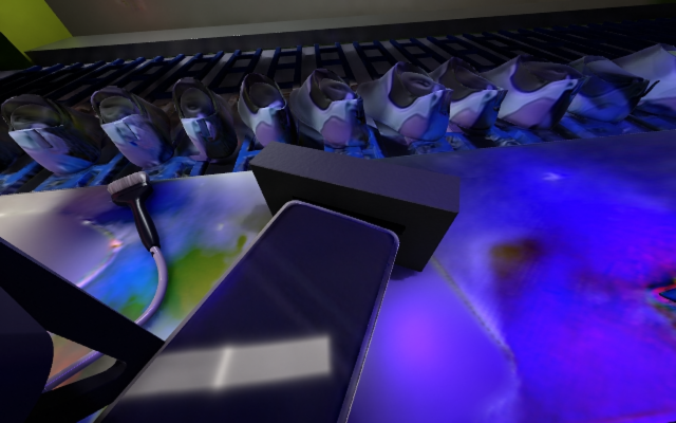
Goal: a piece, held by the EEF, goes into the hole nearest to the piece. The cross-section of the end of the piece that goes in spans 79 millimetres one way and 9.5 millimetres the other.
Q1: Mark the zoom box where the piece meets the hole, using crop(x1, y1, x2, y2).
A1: crop(160, 83, 500, 423)
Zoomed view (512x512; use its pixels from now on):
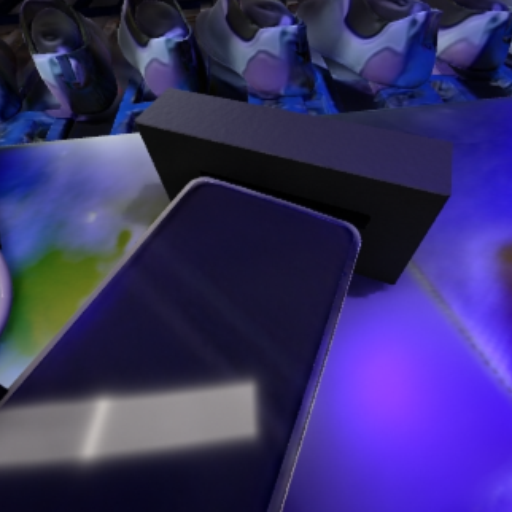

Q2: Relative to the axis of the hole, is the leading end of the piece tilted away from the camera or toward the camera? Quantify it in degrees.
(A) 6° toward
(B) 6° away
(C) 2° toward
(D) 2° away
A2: D

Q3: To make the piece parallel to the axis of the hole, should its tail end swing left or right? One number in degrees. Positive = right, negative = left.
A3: +4

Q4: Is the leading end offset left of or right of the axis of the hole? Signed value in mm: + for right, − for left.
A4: -1

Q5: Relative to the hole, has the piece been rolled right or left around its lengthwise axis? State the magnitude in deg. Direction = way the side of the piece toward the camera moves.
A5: 0°
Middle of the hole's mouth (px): (278, 198)
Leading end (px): (274, 203)
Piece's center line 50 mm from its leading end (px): (216, 303)
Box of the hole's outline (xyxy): [199, 169, 371, 230]
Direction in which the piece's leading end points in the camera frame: [0.41, -0.67, 0.62]
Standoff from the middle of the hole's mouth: 4 mm
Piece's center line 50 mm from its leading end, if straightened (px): (224, 310)
